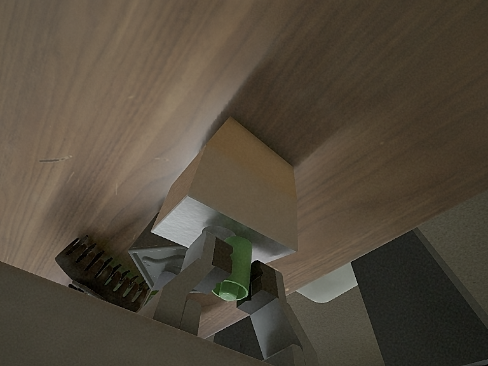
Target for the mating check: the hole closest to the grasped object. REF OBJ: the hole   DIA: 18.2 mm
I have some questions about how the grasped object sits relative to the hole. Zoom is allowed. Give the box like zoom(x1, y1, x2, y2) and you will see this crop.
zoom(180, 210, 300, 330)
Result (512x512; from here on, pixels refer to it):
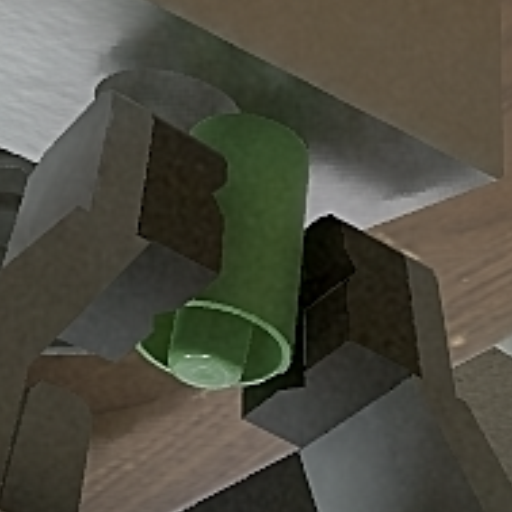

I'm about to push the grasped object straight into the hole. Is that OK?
Not yet. Tilt the grasped object's rear end 2.0° to the right and 10.1° away from the viewer, pivoting on its leading end. Shift the grasped object 10.7 mm to the left and 2.2 mm toward the viewer. Then guide it straight in.
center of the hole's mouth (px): x=167, y=108
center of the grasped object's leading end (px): x=247, y=153
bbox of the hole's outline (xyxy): [94, 69, 240, 144]
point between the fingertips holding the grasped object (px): x=238, y=201
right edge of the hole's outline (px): x=240, y=122
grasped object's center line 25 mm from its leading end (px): x=207, y=353
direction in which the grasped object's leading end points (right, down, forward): [0.14, -0.61, 0.78]
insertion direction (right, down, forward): [0.14, -0.74, 0.65]
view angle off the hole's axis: 62.7°
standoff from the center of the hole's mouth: 2.7 mm
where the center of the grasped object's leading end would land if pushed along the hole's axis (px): x=251, y=133
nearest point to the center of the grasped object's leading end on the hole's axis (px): x=163, y=128
